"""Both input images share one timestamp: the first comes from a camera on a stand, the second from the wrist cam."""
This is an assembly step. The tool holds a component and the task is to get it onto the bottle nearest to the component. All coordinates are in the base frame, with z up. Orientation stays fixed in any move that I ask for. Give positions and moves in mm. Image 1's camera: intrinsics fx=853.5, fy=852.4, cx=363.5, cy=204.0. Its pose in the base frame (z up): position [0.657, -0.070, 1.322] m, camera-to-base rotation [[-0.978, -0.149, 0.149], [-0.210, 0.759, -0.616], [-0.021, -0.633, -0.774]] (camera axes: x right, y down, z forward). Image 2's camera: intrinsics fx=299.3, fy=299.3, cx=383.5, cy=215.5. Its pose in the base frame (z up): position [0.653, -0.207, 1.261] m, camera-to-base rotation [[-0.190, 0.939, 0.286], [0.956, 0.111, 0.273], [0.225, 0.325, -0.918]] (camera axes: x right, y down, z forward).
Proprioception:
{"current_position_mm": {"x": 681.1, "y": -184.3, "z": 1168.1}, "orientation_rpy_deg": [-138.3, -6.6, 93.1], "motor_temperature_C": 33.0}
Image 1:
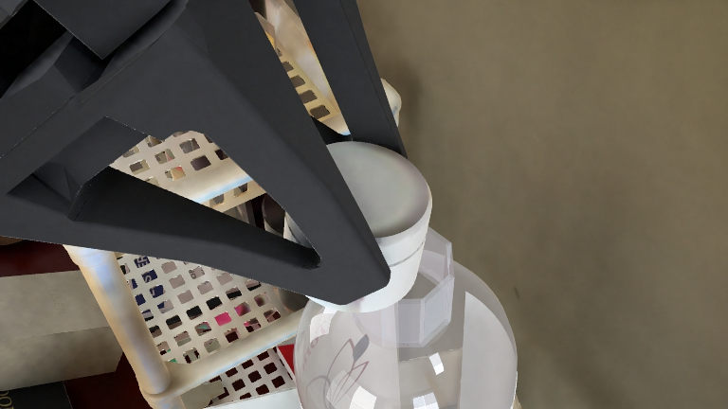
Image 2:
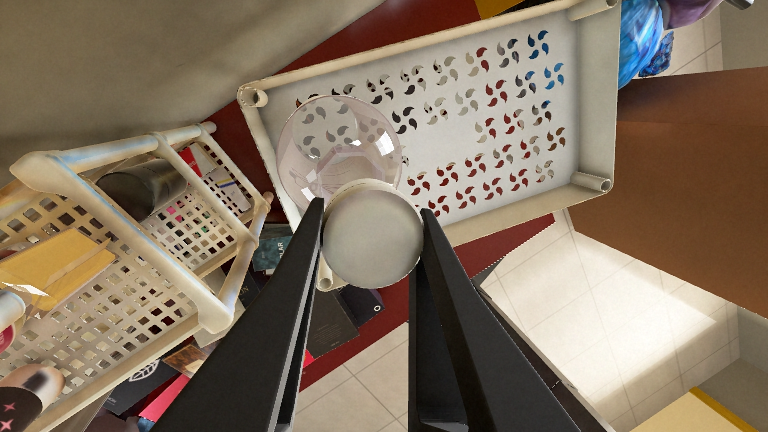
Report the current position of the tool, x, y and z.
{"x": 681.1, "y": -184.3, "z": 1168.1}
